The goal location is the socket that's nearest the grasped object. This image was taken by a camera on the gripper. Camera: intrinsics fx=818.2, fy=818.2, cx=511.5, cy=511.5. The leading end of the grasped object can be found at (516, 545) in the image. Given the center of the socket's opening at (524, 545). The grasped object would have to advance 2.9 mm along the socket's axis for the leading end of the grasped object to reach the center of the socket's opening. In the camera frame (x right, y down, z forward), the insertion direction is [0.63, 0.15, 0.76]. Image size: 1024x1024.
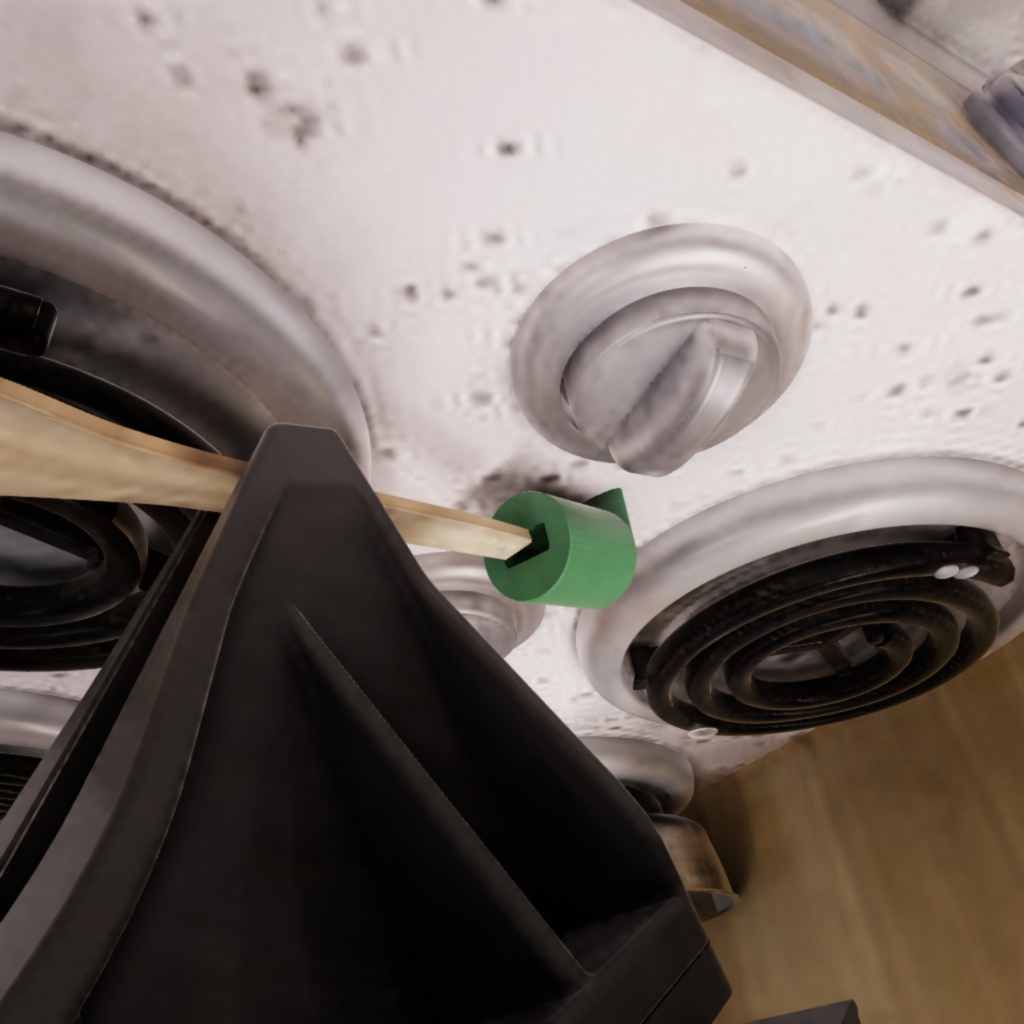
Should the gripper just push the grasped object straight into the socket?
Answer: No. Twist the grasped object 8° clockwise, as seen from its back end. Then push it straight in.
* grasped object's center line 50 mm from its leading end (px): (302, 501)
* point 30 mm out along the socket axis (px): (414, 524)
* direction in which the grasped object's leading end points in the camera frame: [0.62, 0.16, 0.77]
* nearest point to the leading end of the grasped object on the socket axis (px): (515, 544)
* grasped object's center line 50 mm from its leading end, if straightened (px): (301, 503)
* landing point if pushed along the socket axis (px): (525, 546)
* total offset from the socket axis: 0.3 mm
